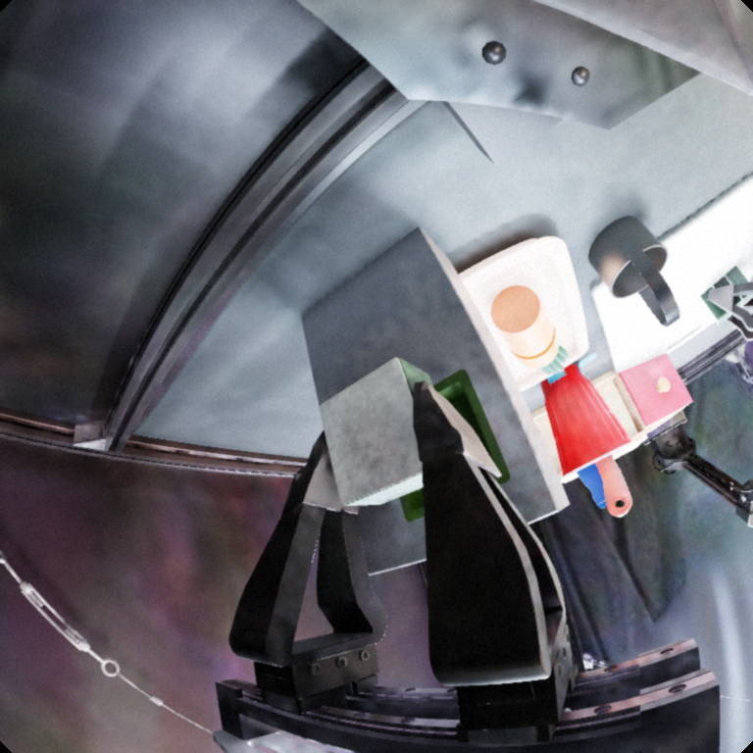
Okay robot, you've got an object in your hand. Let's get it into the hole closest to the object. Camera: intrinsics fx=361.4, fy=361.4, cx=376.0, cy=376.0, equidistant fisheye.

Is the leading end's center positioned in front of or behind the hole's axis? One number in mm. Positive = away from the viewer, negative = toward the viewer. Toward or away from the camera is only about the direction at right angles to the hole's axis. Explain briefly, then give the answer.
Leading end at (404, 440), hole at (436, 446)
Gap along the axis ≈ 12.5 mm
Pushed straight in, it lands at (421, 444)
Its miss has a component of 15.7 px away from the viewer
Scale that way ≈ 2.28 px/mm
Offset = 15.7 / 2.28 = 6.9 mm
Answer: 6.9

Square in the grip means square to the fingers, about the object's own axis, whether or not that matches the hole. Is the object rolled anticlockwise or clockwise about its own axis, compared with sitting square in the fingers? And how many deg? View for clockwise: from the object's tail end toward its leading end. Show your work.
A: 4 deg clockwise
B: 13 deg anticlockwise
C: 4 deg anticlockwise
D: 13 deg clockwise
Across its leading end, its midline runs from (389, 395) to (419, 489)
Square in the fingers, that would run from (392, 394) to (416, 490)
So it's rolled about 4° anticlockwise
Answer: C

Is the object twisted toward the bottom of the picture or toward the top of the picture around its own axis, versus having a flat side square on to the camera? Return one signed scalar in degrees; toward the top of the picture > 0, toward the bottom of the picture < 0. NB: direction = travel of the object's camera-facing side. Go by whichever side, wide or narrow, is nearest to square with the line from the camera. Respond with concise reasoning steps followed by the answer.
Across its leading end, its midline runs from (389, 395) to (419, 489)
Square to the camera, that would run from (415, 389) to (392, 490)
So it's rolled about 34° toward the top of the picture
Answer: 34
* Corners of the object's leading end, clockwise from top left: (354, 415), (429, 372), (465, 469), (378, 505)
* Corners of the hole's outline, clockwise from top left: (384, 423), (460, 380), (498, 474), (411, 510)
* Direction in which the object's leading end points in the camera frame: [0.59, 0.26, 0.77]
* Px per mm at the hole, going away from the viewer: 2.3
